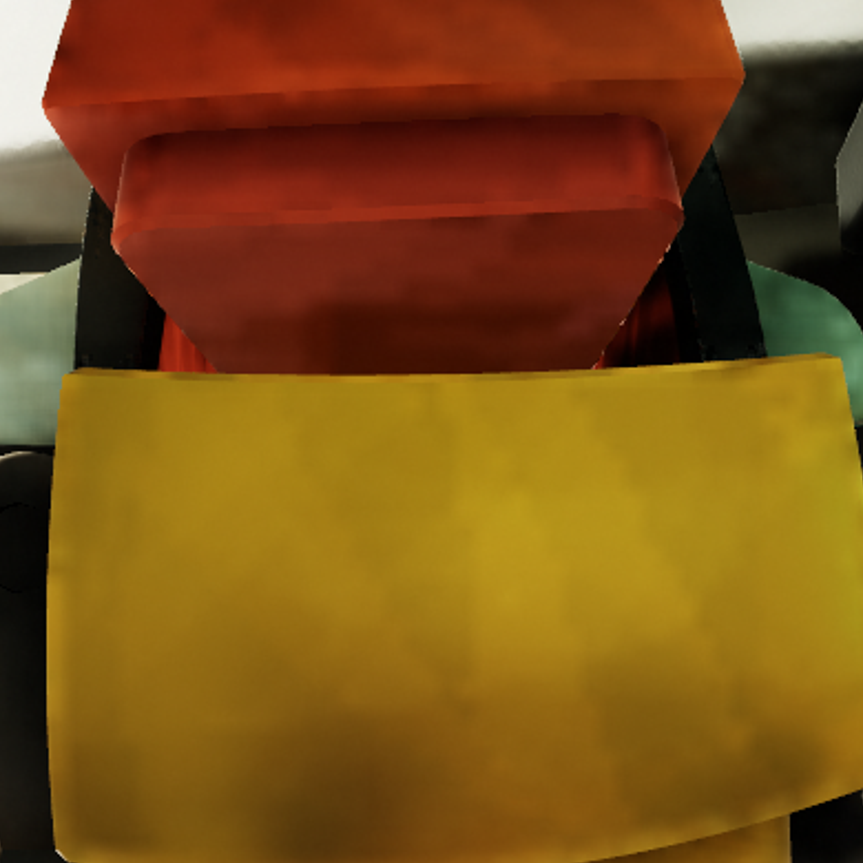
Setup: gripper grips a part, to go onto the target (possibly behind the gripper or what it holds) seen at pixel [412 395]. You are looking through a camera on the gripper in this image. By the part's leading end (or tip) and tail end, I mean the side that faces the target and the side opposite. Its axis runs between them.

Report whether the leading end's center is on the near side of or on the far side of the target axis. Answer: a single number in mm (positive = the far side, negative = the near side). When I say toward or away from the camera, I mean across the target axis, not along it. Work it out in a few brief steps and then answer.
Leading end at (417, 481), target at (412, 395)
Gap along the axis ≈ 6.3 mm
Pushed straight on, it lands at (413, 401)
Its miss has a component of 6.4 px to the far side
Scale that way ≈ 3.21 px/mm
Offset = 6.4 / 3.21 = 2.0 mm
=> 2.0
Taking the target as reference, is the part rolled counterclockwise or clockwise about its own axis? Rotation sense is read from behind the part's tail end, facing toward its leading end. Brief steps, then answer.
Across its leading end, its midline runs from (204, 479) to (621, 469)
Matched to the target, that would run from (209, 482) to (626, 466)
So it's rolled about 5° clockwise
=> clockwise
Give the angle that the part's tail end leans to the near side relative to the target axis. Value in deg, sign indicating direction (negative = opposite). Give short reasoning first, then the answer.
If it were straight, the part would be seen about 82° from end-on
It's seen about 83° from end-on
Its tail end leans 83 - 82 = 1° to the far side, so its leading end points to the near side
=> -1
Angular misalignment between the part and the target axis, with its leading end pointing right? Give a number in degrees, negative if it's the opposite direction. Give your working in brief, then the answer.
Leading end at (417, 481)
20 mm back along its center line: (431, 741)
If it were straight, that would be at (434, 741)
The difference has a component of 2.9 px left
At about 14.06 px/mm, that's 2.9 / 14.06 = 0.2 mm
Its tail end leans asin(0.2 / 20) = 1° that way, so its leading end points right
=> 1
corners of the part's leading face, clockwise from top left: (57, 363), (844, 347), (534, 509), (256, 515)
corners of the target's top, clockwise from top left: (80, 225), (713, 197), (542, 452), (296, 464)
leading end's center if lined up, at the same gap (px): (416, 477)
